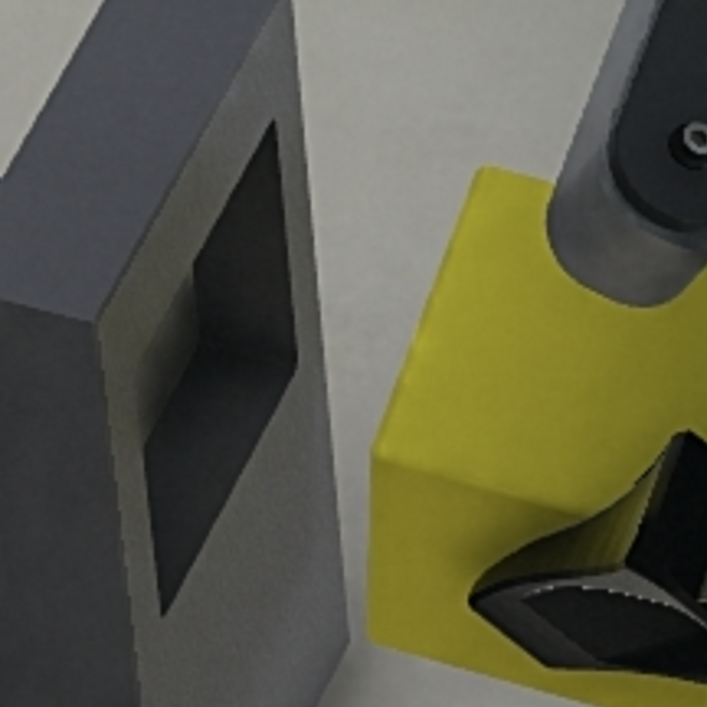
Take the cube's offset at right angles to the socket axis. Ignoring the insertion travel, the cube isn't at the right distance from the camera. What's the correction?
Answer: Bring it closer to the camera.
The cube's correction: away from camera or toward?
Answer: Toward the camera.
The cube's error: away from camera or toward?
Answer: Away from the camera.
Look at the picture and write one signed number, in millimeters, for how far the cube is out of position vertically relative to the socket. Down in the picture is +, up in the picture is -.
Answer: -2.8 mm
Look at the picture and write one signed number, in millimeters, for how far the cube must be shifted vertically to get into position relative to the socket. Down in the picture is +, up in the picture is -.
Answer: +2.8 mm
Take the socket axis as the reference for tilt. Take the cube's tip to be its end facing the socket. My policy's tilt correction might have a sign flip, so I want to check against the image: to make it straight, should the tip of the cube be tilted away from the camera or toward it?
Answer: The tip should be tilted away from the camera.
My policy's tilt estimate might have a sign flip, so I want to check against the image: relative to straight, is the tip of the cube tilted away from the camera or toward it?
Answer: The tip is tilted toward the camera.
